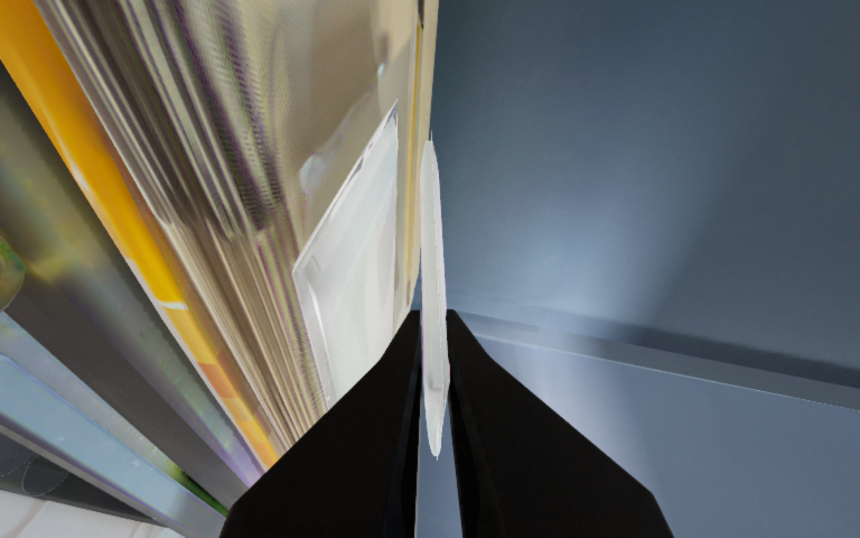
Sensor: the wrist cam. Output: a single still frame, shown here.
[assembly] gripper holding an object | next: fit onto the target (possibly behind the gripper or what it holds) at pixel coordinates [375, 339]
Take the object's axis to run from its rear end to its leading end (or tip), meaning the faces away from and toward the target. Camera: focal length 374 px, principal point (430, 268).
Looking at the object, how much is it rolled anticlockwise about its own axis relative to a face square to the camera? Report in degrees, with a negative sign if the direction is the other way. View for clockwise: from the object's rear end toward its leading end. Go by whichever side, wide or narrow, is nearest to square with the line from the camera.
-19
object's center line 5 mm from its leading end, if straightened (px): (433, 352)
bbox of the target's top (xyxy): [320, 122, 400, 483]
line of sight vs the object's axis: 89°
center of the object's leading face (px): (424, 350)

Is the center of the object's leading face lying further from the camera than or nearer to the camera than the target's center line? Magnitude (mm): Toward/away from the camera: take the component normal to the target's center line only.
Can't tell exactly from this view: probably between 11.0 mm further and 26.0 mm further. I'd look again from closer, or from another side.

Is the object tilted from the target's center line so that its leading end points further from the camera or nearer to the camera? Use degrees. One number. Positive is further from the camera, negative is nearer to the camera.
0

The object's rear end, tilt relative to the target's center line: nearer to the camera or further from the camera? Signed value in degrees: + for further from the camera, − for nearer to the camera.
0
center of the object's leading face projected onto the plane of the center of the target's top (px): (380, 341)
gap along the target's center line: 25.2 mm

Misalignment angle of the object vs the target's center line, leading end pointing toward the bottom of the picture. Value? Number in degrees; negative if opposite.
13

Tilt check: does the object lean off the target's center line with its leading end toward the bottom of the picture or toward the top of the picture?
down

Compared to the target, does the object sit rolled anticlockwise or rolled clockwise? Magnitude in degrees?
anticlockwise, 12°

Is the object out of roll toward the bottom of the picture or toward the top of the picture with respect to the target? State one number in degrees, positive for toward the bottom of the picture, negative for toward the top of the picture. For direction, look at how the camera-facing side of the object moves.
12
